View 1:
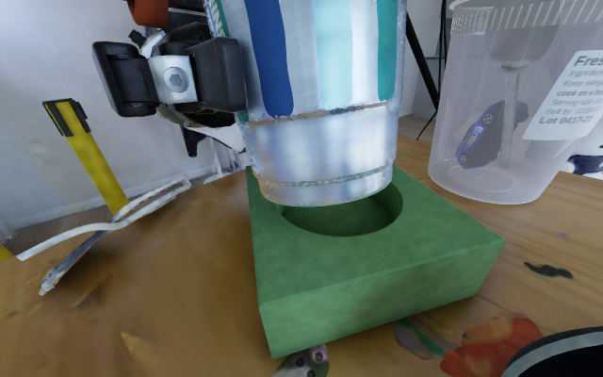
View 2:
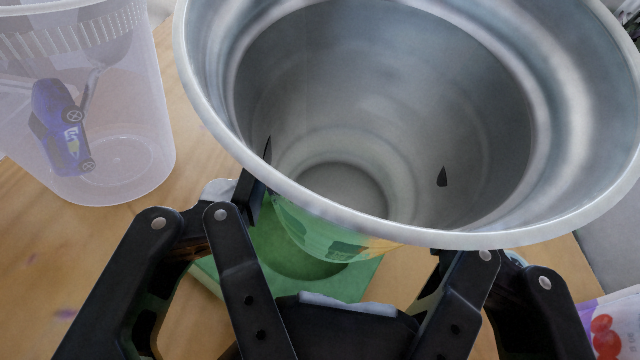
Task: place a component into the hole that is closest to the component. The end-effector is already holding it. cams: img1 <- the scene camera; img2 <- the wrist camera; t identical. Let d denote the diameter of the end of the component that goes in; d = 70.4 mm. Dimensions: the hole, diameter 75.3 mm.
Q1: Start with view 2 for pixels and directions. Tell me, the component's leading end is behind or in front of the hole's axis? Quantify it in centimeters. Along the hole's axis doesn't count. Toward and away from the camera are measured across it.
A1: behind, 0.77 cm

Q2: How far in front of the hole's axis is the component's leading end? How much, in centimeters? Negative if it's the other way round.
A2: -0.77

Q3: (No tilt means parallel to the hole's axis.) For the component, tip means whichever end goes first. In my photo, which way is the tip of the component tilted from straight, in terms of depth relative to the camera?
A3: Away from the camera

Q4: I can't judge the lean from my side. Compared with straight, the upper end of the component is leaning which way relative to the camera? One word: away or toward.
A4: toward

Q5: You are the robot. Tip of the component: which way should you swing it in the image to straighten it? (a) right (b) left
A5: b

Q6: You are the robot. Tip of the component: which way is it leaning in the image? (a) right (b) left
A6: a
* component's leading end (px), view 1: [324, 181]
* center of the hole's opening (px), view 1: [336, 192]
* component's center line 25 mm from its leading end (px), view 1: [318, 132]
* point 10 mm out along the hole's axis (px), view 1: [336, 178]
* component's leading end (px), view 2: [336, 208]
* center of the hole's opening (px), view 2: [306, 222]
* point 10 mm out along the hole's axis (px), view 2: [309, 214]
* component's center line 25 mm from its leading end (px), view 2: [342, 192]
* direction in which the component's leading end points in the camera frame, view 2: [-0.08, 0.42, 0.90]
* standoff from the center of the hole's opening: 1.62 cm
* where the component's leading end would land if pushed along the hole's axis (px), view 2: [330, 220]
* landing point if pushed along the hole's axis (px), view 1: [324, 206]
